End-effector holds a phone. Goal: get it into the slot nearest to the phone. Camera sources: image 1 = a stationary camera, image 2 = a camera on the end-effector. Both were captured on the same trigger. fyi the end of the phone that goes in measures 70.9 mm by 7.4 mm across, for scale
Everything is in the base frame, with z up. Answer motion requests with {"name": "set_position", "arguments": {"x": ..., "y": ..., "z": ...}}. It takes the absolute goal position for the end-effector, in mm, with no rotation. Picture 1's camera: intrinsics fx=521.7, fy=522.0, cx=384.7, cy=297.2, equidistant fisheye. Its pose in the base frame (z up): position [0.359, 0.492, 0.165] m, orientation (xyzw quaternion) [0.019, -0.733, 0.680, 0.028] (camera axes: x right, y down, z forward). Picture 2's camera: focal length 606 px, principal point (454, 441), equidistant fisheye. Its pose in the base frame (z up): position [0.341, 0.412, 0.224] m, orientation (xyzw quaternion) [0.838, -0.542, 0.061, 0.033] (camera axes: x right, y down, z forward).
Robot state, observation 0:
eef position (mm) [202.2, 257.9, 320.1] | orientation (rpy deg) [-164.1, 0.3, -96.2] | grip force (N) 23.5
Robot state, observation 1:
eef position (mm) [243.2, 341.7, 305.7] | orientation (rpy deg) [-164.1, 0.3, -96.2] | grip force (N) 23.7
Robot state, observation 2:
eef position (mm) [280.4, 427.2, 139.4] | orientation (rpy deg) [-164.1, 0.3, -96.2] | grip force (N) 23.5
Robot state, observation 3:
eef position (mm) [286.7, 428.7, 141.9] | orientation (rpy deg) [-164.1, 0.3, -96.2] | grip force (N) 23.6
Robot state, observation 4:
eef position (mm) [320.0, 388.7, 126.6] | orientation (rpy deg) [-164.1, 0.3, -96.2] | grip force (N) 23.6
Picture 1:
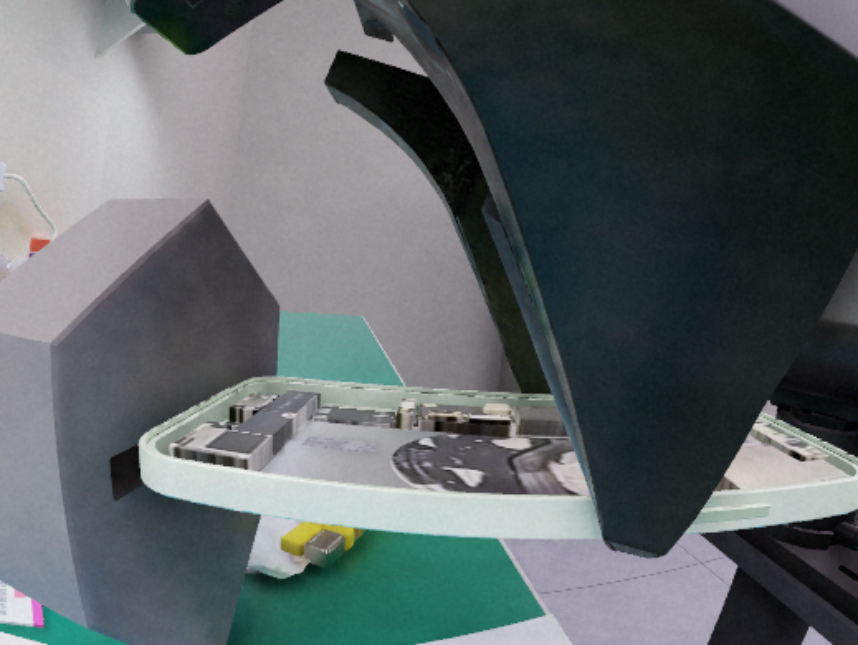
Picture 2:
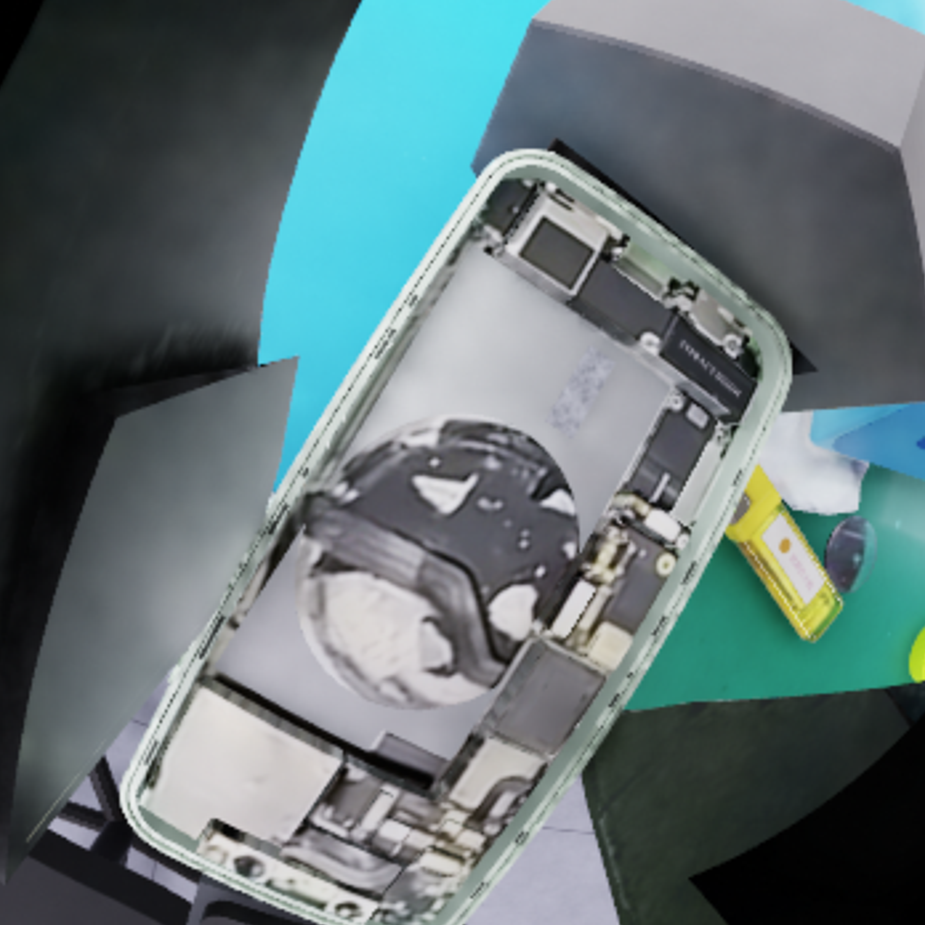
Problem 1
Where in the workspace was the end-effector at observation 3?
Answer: [286.7, 428.7, 141.9]
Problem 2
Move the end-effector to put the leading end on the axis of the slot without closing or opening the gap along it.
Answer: {"name": "set_position", "arguments": {"x": 318.6, "y": 381.8, "z": 120.1}}
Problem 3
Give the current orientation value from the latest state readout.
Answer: [-164.1, 0.3, -96.2]
